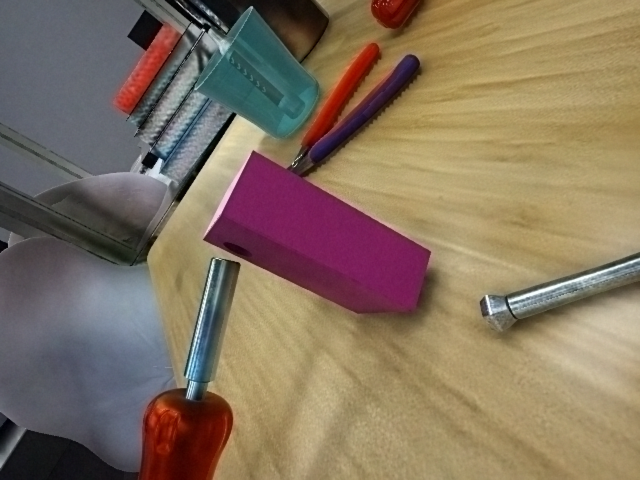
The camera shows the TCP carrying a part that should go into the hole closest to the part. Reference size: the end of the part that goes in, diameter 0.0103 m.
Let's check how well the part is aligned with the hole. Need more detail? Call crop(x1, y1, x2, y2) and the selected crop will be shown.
crop(140, 220, 280, 360)
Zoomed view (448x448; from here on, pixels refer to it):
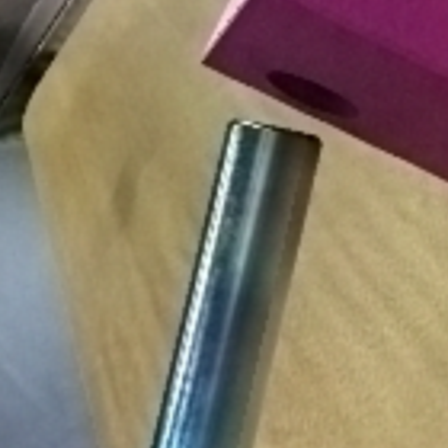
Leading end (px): (276, 128)
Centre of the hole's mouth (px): (313, 95)
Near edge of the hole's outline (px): (318, 83)
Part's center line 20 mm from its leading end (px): (234, 311)
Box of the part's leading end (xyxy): [228, 117, 323, 138]
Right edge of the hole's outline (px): (359, 115)
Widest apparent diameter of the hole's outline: 102 px
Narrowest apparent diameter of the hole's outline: 24 px
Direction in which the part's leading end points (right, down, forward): [0.19, -0.97, 0.13]
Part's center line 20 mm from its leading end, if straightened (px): (194, 300)
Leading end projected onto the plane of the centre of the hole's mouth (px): (296, 86)
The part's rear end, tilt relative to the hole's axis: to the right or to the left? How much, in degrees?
12 degrees right
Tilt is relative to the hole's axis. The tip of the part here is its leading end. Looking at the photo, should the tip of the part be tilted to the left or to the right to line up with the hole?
To the right.
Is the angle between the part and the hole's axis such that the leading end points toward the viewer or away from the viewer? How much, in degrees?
10 degrees toward
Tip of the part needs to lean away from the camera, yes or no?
Yes
